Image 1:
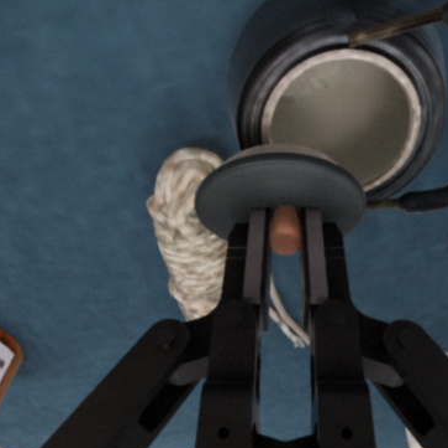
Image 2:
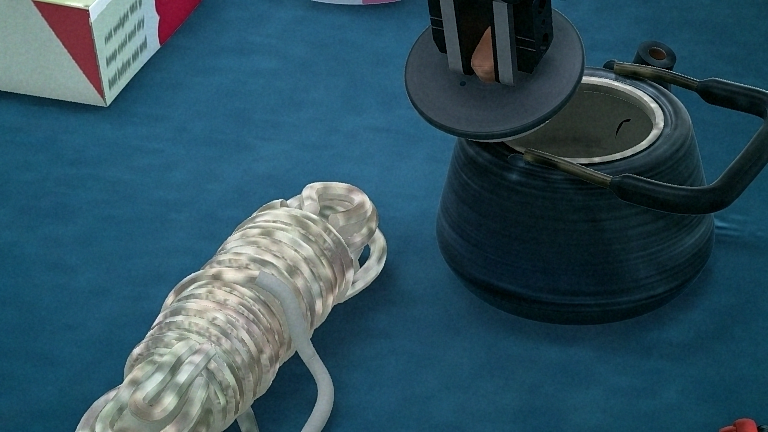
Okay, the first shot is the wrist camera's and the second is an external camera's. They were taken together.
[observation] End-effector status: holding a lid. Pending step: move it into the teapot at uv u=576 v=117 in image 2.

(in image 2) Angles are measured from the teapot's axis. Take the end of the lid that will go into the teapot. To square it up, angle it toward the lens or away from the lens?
Toward the lens
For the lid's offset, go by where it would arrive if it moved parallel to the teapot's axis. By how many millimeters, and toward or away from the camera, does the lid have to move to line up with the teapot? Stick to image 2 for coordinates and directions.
4.0 mm away from the camera.
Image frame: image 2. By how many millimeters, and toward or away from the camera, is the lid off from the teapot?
4.0 mm toward the camera.
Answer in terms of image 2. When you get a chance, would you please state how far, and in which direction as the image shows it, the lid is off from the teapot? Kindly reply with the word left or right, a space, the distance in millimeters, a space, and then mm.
left 26.5 mm
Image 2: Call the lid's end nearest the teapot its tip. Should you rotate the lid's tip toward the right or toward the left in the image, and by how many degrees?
Toward the left, 9°
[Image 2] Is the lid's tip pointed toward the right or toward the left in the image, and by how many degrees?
Toward the right, 9°
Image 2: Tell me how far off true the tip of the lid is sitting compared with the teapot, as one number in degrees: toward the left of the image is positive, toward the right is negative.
-9°
